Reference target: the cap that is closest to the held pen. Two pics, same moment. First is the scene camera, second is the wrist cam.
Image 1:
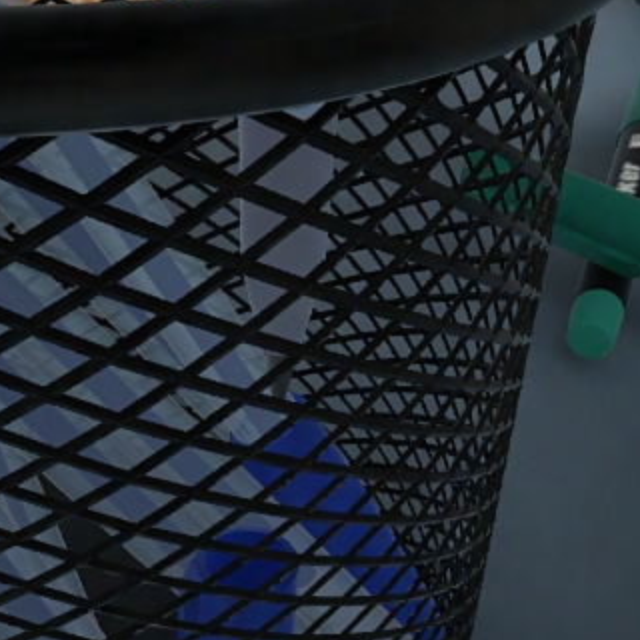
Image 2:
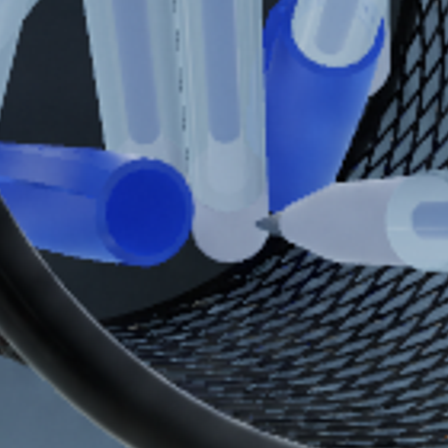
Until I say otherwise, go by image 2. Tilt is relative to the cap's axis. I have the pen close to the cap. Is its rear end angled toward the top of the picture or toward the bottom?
Top
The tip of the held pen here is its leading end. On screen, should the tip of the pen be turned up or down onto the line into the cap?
up
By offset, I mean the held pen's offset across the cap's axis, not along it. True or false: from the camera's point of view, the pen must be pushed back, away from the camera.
False
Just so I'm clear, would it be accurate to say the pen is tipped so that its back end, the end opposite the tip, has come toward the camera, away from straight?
No
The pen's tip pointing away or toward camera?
toward
